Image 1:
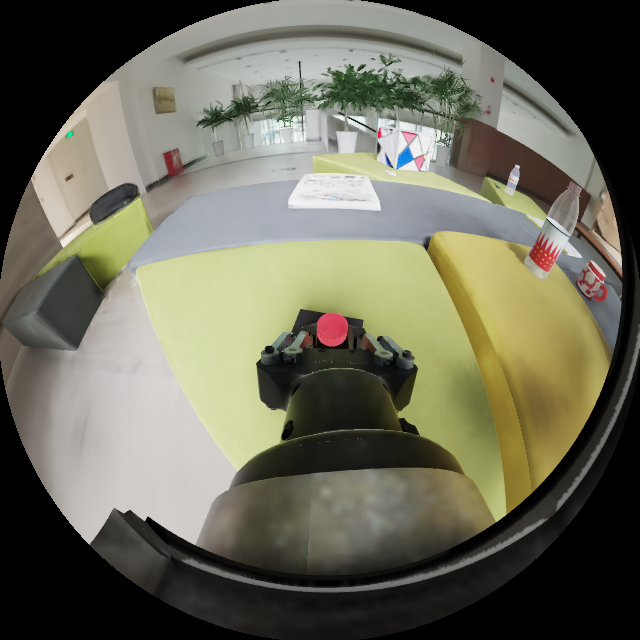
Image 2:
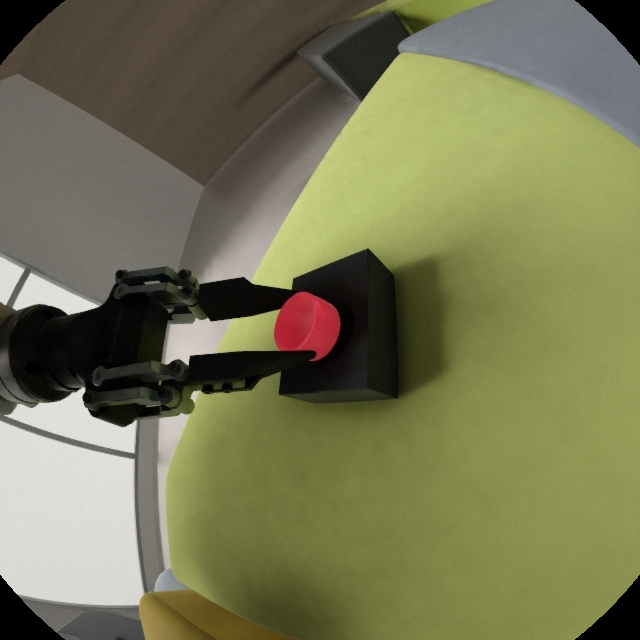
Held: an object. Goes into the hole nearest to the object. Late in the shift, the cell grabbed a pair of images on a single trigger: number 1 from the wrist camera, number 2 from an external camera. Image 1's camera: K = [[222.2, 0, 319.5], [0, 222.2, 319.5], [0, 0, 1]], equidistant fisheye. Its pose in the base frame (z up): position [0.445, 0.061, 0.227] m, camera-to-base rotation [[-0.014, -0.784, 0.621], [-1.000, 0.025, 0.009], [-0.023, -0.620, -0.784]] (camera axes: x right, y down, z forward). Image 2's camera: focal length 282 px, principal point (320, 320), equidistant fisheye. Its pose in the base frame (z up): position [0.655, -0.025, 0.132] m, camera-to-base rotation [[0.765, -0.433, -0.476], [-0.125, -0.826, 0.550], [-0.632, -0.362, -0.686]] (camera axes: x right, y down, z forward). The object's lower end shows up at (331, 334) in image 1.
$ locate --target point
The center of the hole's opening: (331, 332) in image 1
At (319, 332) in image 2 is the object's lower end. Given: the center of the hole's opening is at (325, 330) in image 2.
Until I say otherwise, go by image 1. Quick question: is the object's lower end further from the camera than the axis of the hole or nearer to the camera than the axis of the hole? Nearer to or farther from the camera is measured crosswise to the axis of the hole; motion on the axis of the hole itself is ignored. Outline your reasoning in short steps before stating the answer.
Image 1: leading end at (331, 334), hole at (331, 332)
Image 2: leading end at (319, 332), hole at (325, 330)
Let g be the gap along the axis, d the offset away from image 1's camera, and s the offset to the right in image 1
s ≈ 0.6 mm
In image 1 it looks -1.7 mm out along the axis: 0.58 g + 0.82 d = -1.7
In image 2 it looks 2.3 mm out along the axis: 0.7 g - 0.52 d - 0.49 s = 2.3
Solving: g = 1.4 mm, d = -3.1 mm
Answer: Nearer

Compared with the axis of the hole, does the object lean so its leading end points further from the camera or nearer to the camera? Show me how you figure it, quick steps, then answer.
If it were straight, the object would be seen about 35° from end-on
It's seen about 30° from end-on
Its rear end leans 35 - 30 = 5° nearer to the camera, so its leading end points further from the camera
Answer: Further
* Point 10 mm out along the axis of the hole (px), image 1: (331, 327)
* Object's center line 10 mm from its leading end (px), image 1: (332, 329)
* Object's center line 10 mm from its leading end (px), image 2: (305, 326)
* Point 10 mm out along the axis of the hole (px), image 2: (313, 323)
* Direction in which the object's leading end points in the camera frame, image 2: [0.70, 0.32, 0.64]
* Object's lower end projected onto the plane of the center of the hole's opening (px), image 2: (321, 333)
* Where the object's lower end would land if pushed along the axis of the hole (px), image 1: (331, 334)
